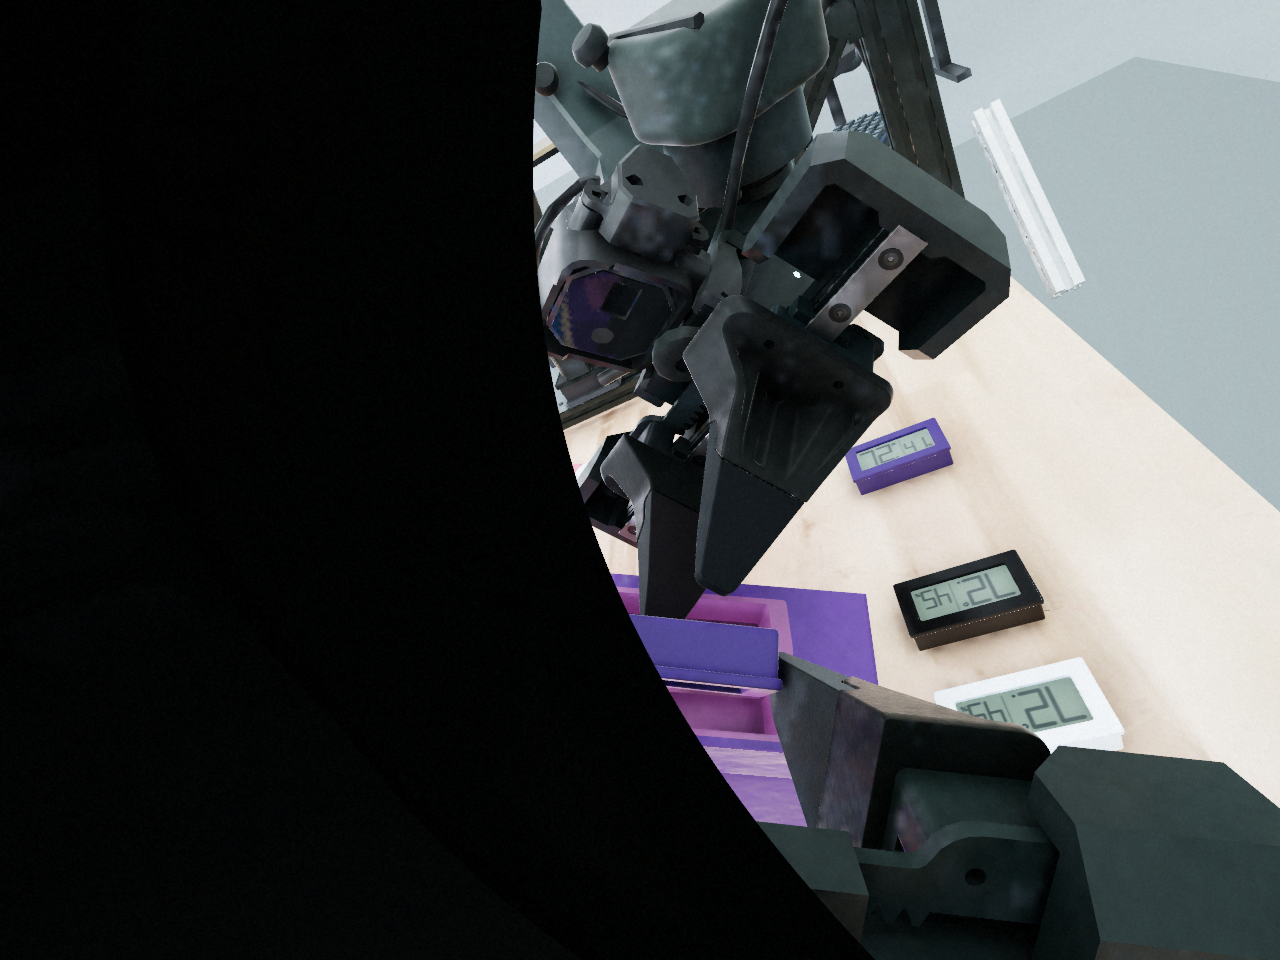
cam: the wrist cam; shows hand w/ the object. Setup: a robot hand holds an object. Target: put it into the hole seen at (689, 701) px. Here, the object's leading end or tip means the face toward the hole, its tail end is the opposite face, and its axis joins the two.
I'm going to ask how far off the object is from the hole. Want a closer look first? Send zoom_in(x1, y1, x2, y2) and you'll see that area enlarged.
zoom_in(450, 510, 870, 930)
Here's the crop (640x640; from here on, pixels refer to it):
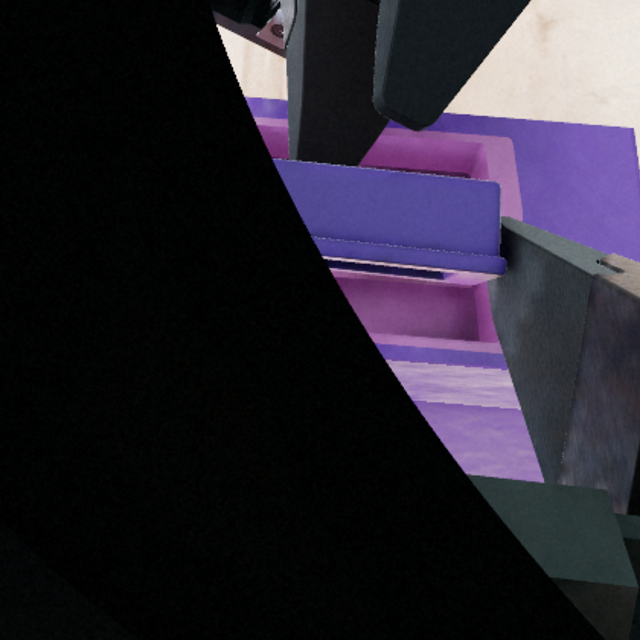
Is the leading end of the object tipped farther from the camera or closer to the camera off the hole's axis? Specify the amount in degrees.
14° farther
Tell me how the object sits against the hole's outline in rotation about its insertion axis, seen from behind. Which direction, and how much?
Clockwise, 2 degrees
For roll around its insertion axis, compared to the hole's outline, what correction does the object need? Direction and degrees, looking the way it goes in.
Counterclockwise 2°
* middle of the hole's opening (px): [364, 292]
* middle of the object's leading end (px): [327, 229]
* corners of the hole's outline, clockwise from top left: [236, 243], [494, 264], [498, 343], [228, 321]
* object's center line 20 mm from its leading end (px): [329, 218]
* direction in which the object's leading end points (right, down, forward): [0.01, 0.36, 0.93]
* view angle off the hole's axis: 17°
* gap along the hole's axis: 41 mm
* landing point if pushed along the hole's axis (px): [315, 291]
